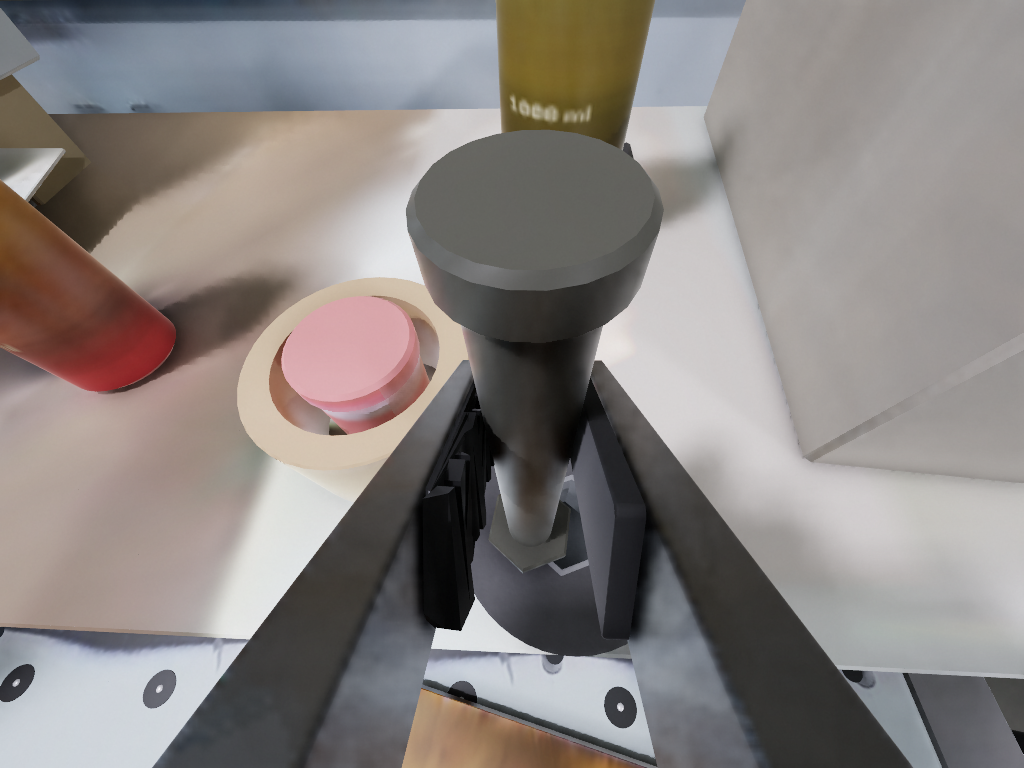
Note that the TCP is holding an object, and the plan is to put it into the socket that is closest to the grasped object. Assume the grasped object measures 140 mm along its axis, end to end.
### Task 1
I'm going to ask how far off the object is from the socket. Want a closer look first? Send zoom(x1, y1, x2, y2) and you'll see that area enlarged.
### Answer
zoom(400, 300, 710, 610)
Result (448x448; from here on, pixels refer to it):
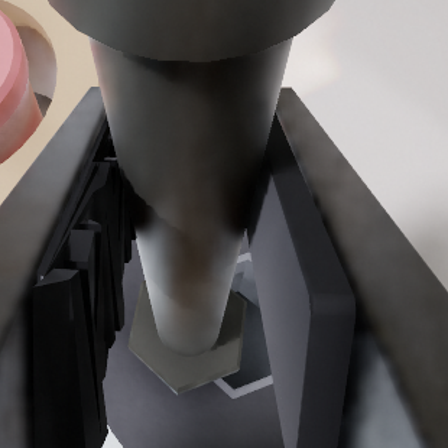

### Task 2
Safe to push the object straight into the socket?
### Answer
No. Shift the object 15.0 mm right and 2.1 mm up in the image. Then slide it straight in.

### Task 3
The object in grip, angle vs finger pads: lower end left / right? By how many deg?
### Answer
left, 0.7°
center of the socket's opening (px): [241, 320]
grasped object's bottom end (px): [188, 328]
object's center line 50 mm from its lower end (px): [191, 275]
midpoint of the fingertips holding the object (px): [189, 149]
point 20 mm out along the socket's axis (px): [248, 301]
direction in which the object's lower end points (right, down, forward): [0.03, 0.53, 0.85]
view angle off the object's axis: 11.3°

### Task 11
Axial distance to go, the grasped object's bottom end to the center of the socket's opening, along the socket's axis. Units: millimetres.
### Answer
Unclear from nearly end-on: about 0 to 11 mm. A side view would help.
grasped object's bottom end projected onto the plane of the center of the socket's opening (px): [188, 328]
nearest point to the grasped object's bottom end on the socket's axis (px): [241, 319]
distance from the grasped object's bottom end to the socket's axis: 15.1 mm
